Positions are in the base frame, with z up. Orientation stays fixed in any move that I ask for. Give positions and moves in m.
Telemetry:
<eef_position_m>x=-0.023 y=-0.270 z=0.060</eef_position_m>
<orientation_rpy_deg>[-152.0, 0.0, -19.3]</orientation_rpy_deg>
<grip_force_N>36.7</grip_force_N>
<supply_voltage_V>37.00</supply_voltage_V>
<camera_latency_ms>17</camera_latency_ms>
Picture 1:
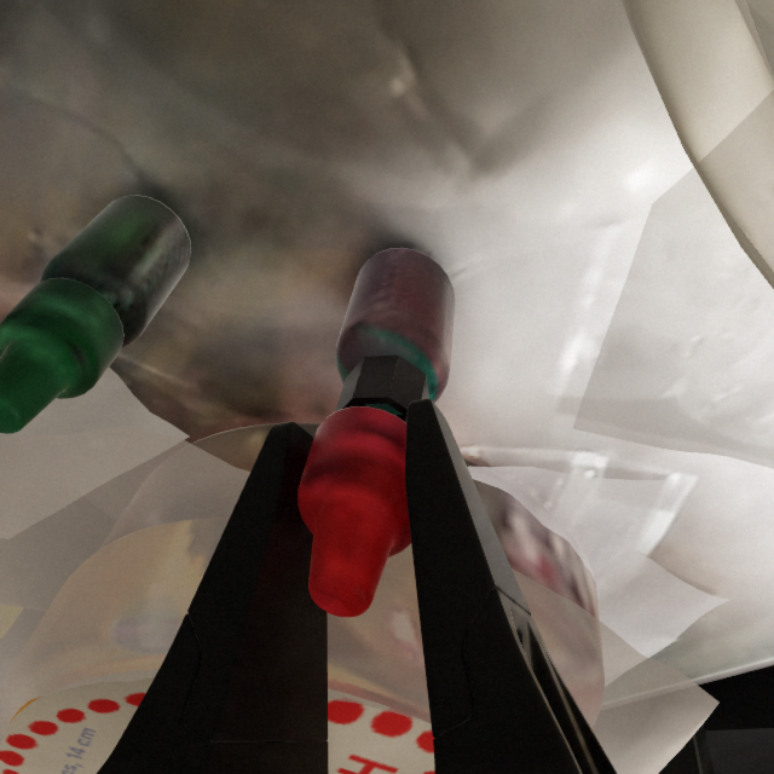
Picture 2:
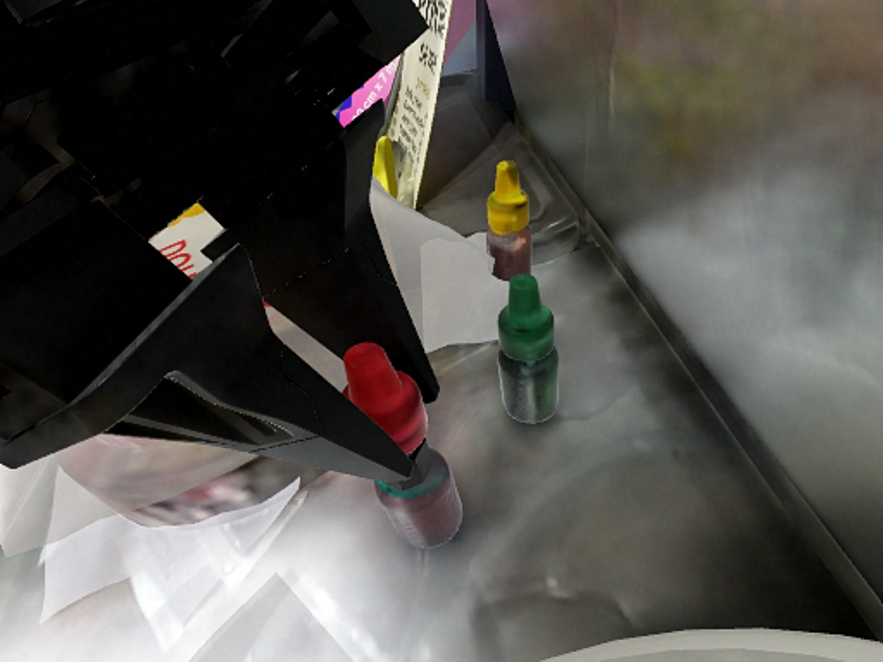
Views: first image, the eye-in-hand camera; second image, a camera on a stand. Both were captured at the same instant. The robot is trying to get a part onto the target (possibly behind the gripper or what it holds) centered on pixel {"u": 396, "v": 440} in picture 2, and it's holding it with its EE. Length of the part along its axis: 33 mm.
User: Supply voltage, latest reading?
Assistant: 37.00 V

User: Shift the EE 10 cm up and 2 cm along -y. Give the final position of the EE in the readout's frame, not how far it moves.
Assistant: x=-0.023 y=-0.290 z=0.160
